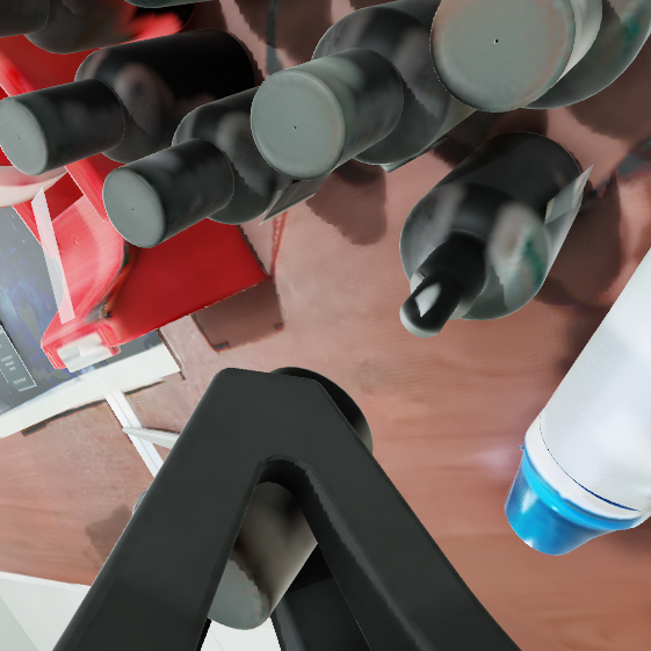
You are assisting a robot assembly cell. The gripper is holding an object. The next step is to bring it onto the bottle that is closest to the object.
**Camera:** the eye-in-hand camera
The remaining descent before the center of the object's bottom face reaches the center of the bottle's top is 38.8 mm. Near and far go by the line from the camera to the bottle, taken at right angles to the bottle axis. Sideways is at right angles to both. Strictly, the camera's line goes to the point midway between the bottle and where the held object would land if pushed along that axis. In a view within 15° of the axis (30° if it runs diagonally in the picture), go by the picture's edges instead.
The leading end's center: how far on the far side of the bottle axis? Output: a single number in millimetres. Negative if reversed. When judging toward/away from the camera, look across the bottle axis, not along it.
0
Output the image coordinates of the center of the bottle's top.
(420, 318)
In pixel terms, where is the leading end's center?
(313, 423)
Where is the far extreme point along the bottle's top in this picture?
(409, 332)
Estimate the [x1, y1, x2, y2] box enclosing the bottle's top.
[399, 298, 442, 337]
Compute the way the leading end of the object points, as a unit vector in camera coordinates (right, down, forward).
[0.53, -0.42, 0.74]
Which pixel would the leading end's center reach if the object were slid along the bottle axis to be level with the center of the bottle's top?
(408, 306)
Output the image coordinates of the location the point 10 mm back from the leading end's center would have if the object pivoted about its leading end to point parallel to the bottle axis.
(278, 465)
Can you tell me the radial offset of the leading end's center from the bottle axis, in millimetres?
3
